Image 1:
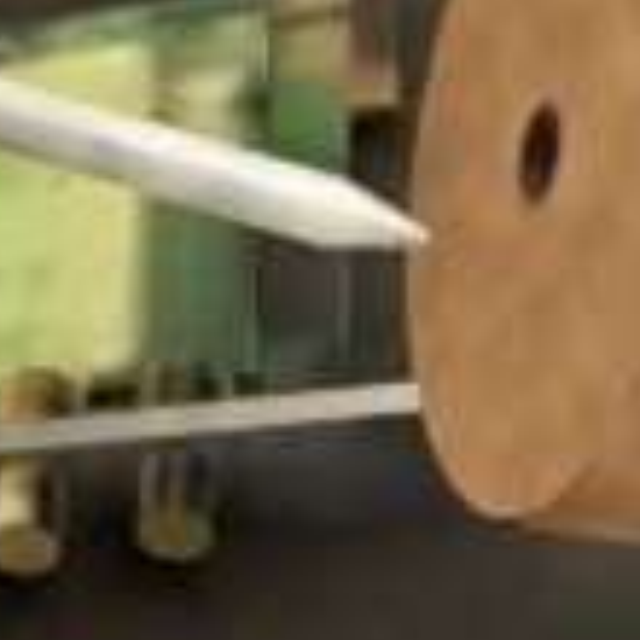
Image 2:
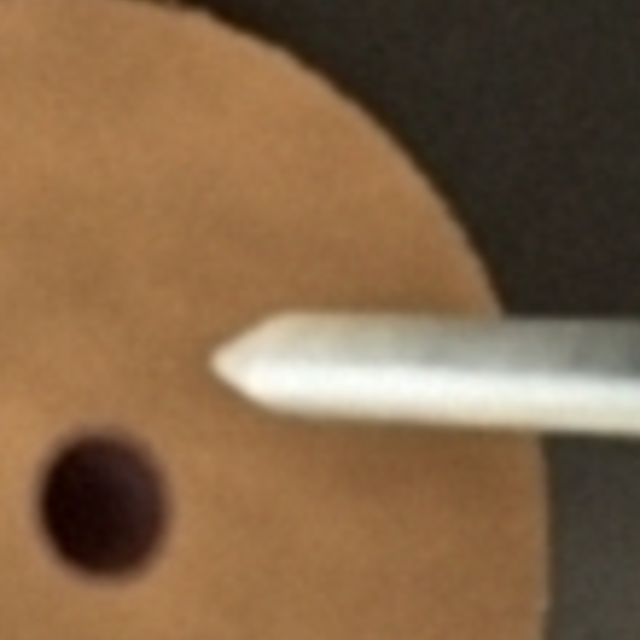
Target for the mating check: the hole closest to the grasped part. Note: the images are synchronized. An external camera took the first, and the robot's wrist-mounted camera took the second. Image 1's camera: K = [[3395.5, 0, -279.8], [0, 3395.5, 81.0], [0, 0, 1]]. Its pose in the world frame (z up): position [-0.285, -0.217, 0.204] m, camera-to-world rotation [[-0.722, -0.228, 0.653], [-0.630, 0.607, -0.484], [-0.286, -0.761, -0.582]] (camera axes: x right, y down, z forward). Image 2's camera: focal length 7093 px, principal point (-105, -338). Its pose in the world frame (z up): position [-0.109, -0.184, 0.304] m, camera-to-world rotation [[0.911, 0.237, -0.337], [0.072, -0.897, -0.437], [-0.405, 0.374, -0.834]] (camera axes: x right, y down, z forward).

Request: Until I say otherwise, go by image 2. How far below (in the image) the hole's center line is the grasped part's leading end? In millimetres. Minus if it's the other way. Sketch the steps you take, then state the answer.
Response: Leading end at (222, 362), hole at (102, 506)
Gap along the axis ≈ 5.6 mm
Pushed straight in, it lands at (156, 378)
Its miss has a component of 112.7 px toward the top of the picture
Scale that way ≈ 24.47 px/mm
Offset = 112.7 / 24.47 = 4.6 mm
Answer: -4.6

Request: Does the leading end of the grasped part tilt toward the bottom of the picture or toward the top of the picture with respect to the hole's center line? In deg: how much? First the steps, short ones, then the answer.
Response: Leading end at (222, 362)
20 mm back along its center line: (470, 372)
If it were straight, that would be at (478, 299)
The difference has a component of 69.7 px toward the bottom of the picture
At about 26.41 px/mm, that's 69.7 / 26.41 = 2.6 mm
Its tail end leans asin(2.6 / 20) = 7° that way, so its leading end points toward the top of the picture
Answer: Up, 7°

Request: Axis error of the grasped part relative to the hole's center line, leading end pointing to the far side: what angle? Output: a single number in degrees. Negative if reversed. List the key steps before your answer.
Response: Leading end at (222, 362)
20 mm back along its center line: (470, 372)
If it were straight, that would be at (478, 299)
The difference has a component of 22.1 px to the near side
At about 22.27 px/mm, that's 22.1 / 22.27 = 1.0 mm
Its tail end leans asin(1.0 / 20) = 3° that way, so its leading end points to the far side
Answer: 3

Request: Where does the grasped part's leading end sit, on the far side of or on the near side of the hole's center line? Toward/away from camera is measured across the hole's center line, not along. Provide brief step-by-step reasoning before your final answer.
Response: Image 2: leading end at (222, 362), hole at (102, 506)
Image 1: leading end at (427, 239), hole at (539, 154)
Let g be the gap along the axis, d the offset away from image 2's camera, and s the offset downward in image 2
s ≈ -4.6 mm
In image 2 it looks 6.0 mm out along the axis: 0.48 g + 0.88 d + 0.01 s = 6.0
In image 1 it looks 5.6 mm out along the axis: 0.93 g + 0.32 d + 0.18 s = 5.6
Solving: g = 5.6 mm, d = 3.8 mm
Answer: Far side

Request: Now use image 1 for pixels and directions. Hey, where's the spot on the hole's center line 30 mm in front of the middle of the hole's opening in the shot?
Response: (43, 81)

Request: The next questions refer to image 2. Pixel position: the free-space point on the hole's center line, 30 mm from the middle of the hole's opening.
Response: (482, 424)

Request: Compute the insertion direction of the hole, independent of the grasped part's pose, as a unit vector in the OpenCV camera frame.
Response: [-0.45, 0.21, 0.87]

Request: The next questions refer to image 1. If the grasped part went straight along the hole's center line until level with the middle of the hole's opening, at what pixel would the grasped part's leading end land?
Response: (518, 252)

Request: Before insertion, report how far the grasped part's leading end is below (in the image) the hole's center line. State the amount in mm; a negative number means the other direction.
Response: 5.9

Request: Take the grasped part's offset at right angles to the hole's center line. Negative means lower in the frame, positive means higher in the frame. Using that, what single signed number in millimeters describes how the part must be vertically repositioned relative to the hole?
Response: +5.9 mm

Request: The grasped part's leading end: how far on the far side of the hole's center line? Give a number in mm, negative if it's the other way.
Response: 1.1

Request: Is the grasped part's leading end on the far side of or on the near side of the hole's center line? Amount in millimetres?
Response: Far side, 1.1 mm
